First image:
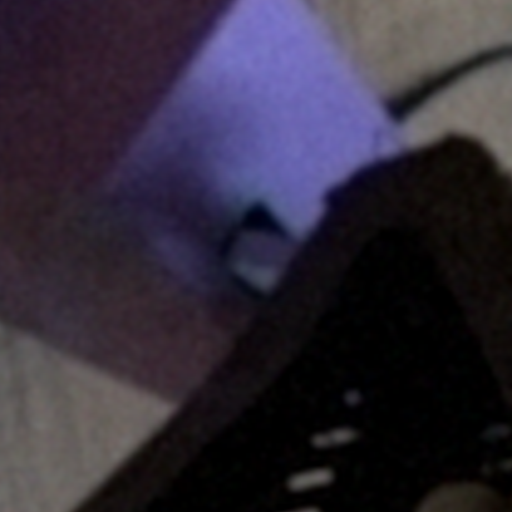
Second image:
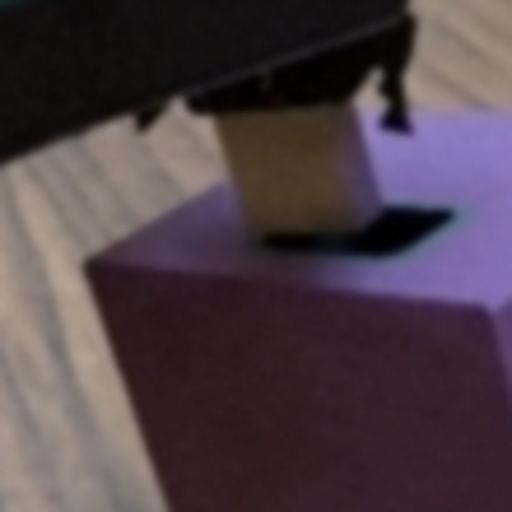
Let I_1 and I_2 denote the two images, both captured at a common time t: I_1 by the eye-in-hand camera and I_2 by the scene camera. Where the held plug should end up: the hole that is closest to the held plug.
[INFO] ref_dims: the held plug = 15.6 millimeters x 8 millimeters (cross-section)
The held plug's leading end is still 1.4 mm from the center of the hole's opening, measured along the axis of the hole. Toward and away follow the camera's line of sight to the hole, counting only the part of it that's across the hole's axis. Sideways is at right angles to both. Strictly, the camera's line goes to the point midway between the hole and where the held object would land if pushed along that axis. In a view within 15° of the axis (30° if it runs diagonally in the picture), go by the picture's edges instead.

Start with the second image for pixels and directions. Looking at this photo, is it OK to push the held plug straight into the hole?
Not yet. Turn the held plug 11° clockwise, as seen from its rear end. Move the held plug 3.2 mm right and 0.7 mm to the near side. Then push it straight in.

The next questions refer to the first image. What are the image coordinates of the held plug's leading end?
(265, 269)

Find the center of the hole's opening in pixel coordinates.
(275, 269)

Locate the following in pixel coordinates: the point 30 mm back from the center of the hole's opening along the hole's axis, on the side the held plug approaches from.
(480, 295)

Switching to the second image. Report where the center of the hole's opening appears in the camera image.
(355, 228)

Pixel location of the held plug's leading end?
(315, 221)

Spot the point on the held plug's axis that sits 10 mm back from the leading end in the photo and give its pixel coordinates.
(283, 112)

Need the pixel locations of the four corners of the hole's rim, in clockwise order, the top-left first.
(248, 246), (322, 201), (467, 210), (393, 260)

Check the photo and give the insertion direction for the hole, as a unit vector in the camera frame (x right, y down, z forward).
[0.25, 0.91, 0.35]

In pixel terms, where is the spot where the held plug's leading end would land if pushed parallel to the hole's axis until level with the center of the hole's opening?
(319, 236)

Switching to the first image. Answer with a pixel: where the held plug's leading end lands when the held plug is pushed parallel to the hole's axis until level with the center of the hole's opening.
(256, 268)
